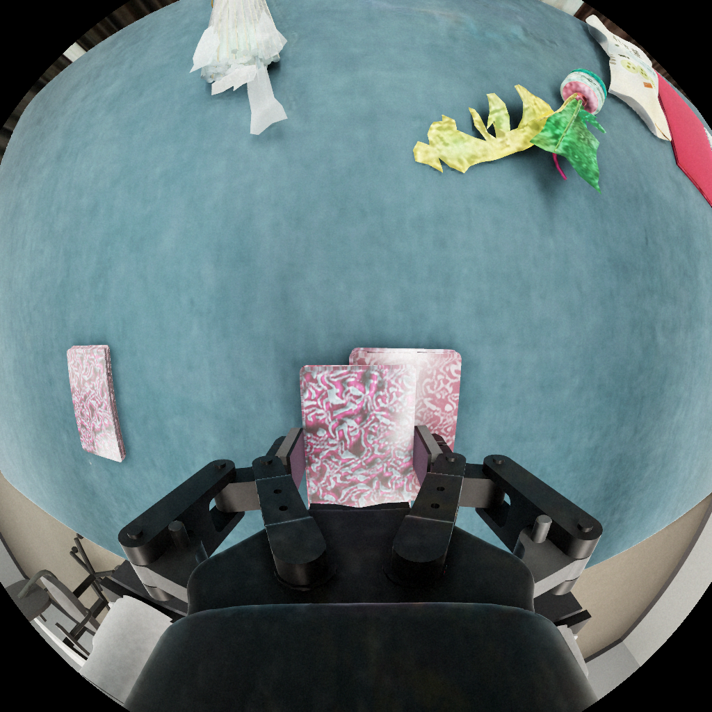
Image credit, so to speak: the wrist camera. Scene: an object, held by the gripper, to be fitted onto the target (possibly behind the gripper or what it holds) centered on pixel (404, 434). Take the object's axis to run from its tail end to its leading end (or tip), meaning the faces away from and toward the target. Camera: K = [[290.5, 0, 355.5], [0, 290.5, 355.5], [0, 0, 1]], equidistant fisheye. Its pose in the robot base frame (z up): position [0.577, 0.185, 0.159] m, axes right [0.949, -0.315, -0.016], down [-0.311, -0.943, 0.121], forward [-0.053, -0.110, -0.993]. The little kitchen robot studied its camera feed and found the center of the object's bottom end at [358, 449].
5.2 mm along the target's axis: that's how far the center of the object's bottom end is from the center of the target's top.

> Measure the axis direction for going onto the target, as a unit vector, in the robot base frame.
[0.00, 0.00, -1.00]
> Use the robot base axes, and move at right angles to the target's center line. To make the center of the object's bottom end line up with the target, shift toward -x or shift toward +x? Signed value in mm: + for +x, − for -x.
25.8
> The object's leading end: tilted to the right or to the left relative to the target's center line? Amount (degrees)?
left, 1°
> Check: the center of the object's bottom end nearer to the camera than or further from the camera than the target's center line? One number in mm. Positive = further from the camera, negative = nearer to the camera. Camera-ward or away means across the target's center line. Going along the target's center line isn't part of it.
1.5
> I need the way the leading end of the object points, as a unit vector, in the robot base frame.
[-0.02, -0.03, -1.00]
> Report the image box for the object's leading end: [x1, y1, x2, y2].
[301, 365, 416, 514]
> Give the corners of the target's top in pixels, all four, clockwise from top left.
[351, 351], [462, 352], [446, 498], [350, 501]
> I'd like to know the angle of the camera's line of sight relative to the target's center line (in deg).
24°
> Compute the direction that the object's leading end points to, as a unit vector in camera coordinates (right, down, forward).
[0.01, -0.09, 1.00]
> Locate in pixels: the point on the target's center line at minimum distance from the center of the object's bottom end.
[406, 438]
